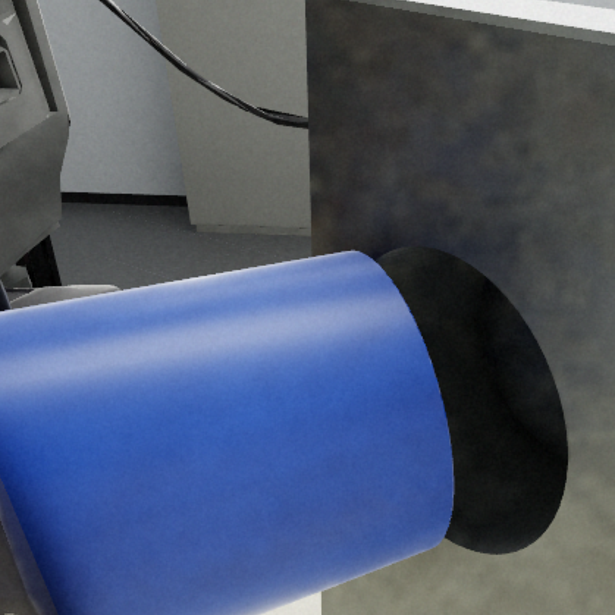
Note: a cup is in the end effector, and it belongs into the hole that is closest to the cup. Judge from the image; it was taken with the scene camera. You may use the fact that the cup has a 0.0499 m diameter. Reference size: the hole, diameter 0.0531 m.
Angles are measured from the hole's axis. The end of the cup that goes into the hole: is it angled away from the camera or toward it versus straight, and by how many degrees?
Toward the camera, 13.8°

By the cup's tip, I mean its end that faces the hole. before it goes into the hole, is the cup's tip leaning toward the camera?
yes

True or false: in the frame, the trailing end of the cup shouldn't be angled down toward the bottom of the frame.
False

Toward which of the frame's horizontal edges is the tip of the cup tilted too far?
Toward the bottom edge

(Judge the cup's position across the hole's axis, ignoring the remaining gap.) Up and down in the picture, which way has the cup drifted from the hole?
Up

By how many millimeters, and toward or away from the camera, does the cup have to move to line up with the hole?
5 mm toward the camera.
